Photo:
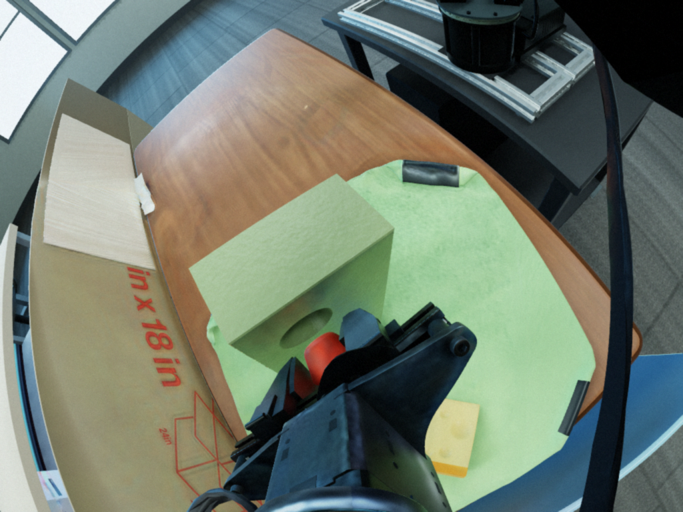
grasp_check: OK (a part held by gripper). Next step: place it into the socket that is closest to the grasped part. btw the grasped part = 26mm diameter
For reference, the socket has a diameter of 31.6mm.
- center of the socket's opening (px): (306, 329)
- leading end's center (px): (315, 339)
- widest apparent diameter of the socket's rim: 64 px
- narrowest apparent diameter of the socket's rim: 21 px
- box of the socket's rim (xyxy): [279, 307, 332, 348]
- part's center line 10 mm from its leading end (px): (329, 356)
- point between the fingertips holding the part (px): (333, 353)
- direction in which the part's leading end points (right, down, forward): [-0.62, -0.76, 0.20]
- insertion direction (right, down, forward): [-0.60, -0.68, 0.43]
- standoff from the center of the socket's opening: 10 mm
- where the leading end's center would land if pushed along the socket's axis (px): (303, 323)
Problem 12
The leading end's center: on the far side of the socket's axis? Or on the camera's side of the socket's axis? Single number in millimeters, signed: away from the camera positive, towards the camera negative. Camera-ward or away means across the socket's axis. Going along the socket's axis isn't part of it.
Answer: -10
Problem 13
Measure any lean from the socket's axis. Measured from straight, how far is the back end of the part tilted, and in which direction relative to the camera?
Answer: 14°, away from the camera
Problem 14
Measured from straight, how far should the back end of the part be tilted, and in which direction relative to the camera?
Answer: 14°, toward the camera
